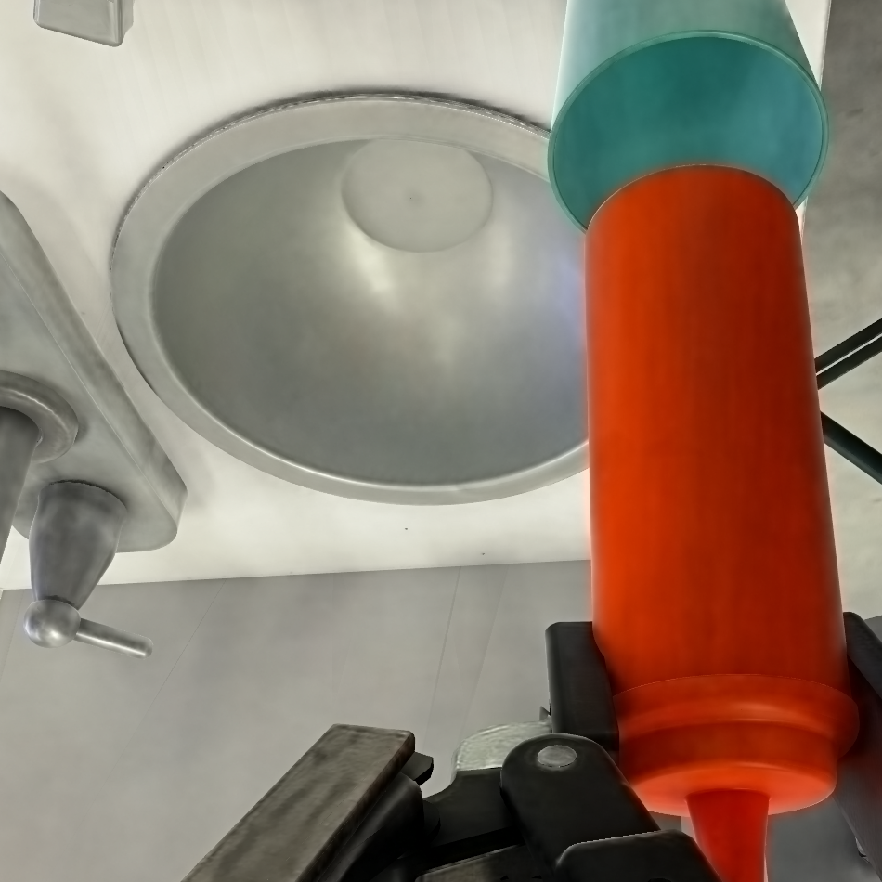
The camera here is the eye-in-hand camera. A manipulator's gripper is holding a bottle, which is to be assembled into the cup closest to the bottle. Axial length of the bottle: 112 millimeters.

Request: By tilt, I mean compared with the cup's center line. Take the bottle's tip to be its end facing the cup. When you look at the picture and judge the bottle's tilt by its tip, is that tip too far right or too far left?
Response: The tip is too far right.
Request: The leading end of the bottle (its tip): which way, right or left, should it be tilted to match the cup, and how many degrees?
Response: Left, 2°
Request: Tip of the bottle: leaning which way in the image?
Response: Right
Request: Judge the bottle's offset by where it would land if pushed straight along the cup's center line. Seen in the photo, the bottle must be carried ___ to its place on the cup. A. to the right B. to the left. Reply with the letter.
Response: A
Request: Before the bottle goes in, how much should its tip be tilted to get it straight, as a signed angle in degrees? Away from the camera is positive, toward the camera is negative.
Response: +6°
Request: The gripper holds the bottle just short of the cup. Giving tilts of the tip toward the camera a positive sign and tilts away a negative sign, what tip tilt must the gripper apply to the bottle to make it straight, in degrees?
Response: -6°
